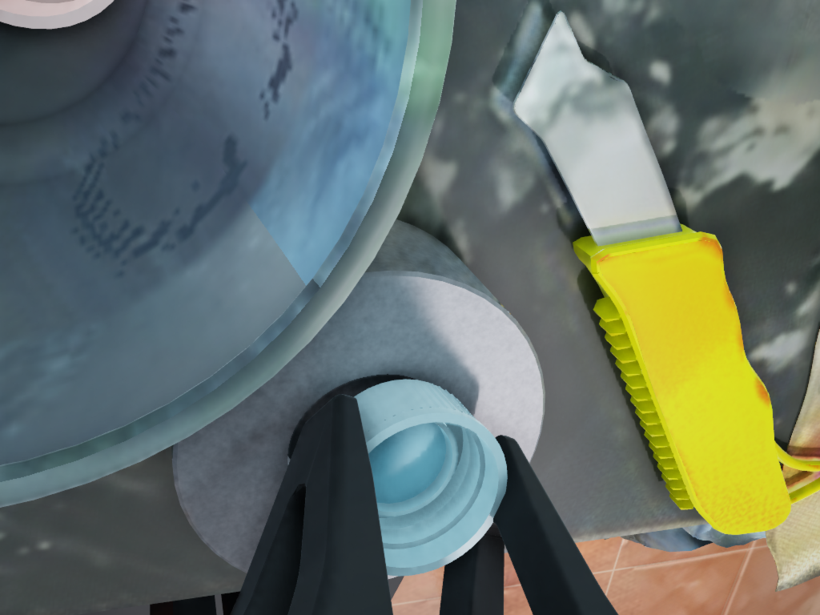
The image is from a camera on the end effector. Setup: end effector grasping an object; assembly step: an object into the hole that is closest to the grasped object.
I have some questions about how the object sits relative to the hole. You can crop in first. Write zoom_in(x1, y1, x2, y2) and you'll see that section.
zoom_in(180, 270, 520, 610)
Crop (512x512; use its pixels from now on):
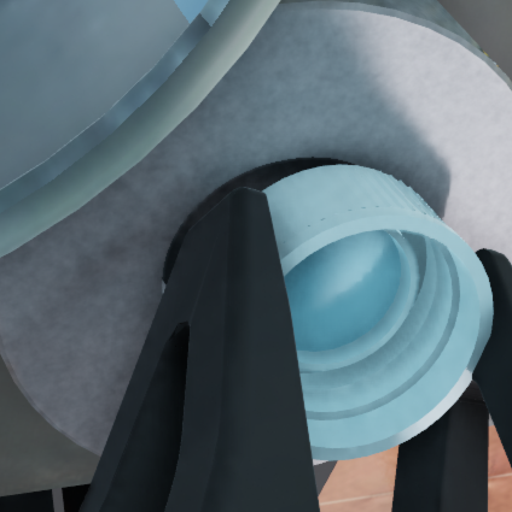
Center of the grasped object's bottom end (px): (321, 271)
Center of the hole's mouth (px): (290, 267)
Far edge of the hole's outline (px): (329, 352)
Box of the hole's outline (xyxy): [162, 157, 410, 367]
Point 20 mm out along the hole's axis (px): (336, 373)
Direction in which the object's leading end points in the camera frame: [-0.34, -0.32, 0.88]
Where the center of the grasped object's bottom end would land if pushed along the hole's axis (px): (314, 256)
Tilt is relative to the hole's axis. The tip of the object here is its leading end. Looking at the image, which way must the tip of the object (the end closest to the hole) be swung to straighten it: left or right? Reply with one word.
right
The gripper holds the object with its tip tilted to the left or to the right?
The tip is tilted to the left.
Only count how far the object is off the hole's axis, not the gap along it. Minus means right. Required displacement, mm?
3 mm
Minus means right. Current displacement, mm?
-3 mm
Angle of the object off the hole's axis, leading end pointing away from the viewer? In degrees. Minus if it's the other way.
5.8
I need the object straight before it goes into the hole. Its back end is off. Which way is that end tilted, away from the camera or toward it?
Toward the camera.
